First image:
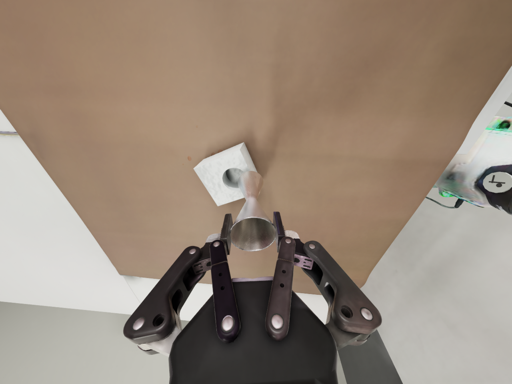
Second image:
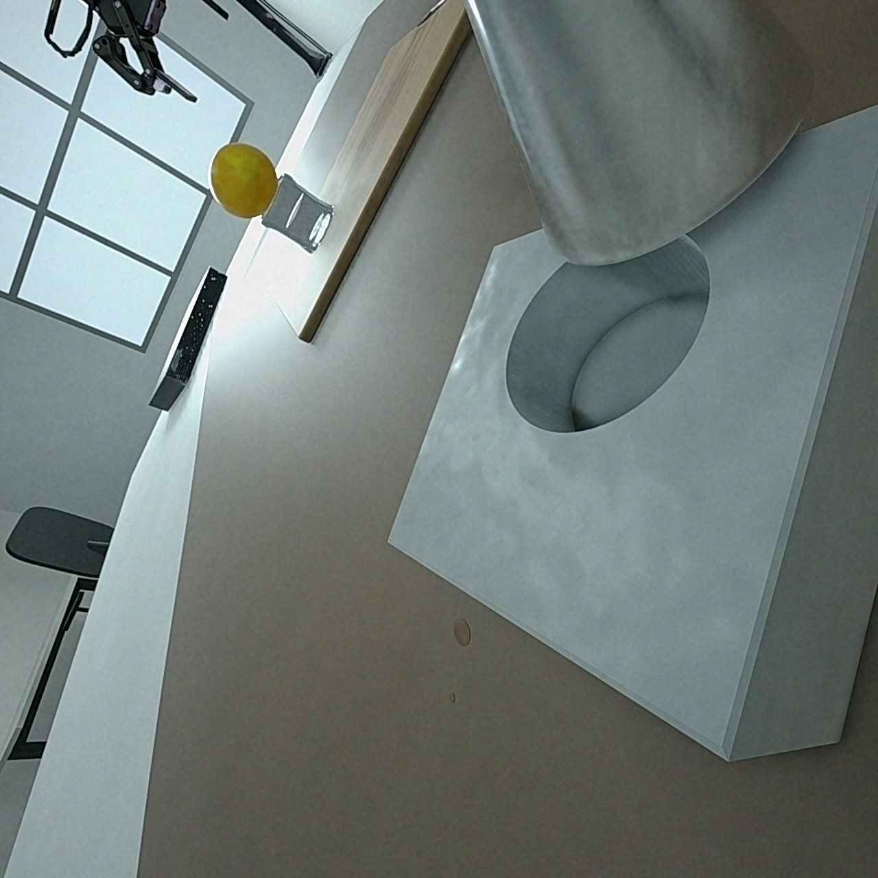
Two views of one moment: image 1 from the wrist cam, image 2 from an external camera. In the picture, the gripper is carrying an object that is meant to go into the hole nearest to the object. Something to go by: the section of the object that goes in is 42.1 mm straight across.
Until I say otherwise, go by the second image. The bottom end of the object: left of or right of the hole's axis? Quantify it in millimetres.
Right, 25.7 mm

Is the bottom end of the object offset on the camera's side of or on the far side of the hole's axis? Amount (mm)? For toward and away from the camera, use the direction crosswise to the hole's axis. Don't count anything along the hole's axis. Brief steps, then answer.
The second image: leading end at (655, 161), hole at (589, 328)
The first image: leading end at (250, 182), hole at (235, 179)
Let g be the gap along the axis, d the offset away from the second image's camera, and s the offset to the right in the second image
s ≈ 25.7 mm
In the second image it looks 10.4 mm out along the axis: 0.74 g + 0.66 d - 0.12 s = 10.4
In the first image it looks -5.5 mm out along the axis: 0.47 g - 0.88 d - 0.03 s = -5.5
Solving: g = 9.1 mm, d = 10.2 mm
Answer: Far side, 10.2 mm

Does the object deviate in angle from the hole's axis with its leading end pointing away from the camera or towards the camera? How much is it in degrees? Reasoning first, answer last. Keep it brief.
If it were straight, the object would be seen about 56° from end-on
It's seen about 59° from end-on
Its back end leans 59 - 56 = 3° away from the camera, so its leading end points towards the camera
Answer: Towards, 3 deg

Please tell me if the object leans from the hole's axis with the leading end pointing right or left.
Left
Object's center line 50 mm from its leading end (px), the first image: (251, 199)
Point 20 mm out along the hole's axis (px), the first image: (232, 185)
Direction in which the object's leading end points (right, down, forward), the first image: [-0.05, -0.51, 0.86]
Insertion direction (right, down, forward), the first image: [0.07, -0.51, 0.86]
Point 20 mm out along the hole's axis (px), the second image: (522, 273)
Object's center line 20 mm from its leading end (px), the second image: (599, 52)
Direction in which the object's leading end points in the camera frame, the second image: [0.69, 0.43, 0.58]
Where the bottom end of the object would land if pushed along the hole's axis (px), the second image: (680, 195)
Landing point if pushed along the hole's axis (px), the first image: (251, 180)

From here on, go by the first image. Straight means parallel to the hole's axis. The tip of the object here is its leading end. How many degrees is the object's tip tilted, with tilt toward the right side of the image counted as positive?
-6°

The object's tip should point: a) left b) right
b
